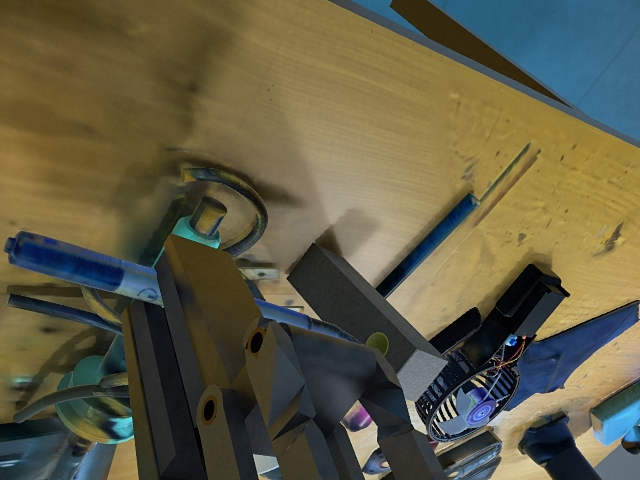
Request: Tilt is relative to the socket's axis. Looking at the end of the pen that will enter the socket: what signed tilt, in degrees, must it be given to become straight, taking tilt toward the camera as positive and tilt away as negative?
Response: -11°

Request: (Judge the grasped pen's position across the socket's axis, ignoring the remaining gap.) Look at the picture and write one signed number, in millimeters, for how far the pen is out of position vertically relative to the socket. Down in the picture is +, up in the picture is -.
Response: +1.7 mm

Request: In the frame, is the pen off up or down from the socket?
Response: down

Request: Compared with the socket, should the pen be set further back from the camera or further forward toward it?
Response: Further back

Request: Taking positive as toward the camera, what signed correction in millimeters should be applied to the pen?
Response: -8.4 mm

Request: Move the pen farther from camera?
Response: Yes
